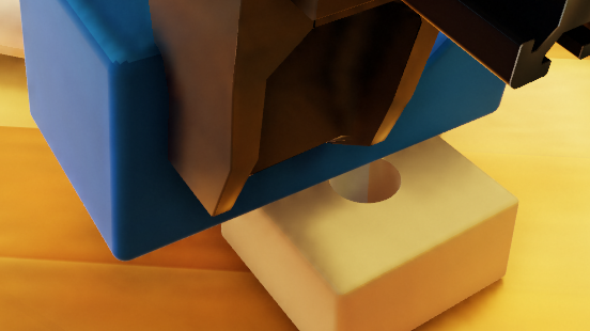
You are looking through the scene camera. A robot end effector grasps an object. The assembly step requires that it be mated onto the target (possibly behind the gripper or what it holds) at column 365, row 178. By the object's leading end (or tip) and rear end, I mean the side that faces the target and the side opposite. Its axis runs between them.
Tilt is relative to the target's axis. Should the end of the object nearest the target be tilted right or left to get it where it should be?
right
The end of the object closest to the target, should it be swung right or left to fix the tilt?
It should be swung right.
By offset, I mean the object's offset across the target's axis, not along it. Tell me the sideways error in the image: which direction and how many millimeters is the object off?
Left, 12 mm
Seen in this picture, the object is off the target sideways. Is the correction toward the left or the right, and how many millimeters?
Toward the right, 12 mm
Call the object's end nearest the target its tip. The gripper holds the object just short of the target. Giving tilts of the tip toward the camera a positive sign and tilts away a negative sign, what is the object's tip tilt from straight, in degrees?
-4.1°
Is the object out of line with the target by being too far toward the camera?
No
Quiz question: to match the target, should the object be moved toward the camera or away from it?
Toward it
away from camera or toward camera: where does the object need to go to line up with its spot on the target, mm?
toward camera, 9 mm
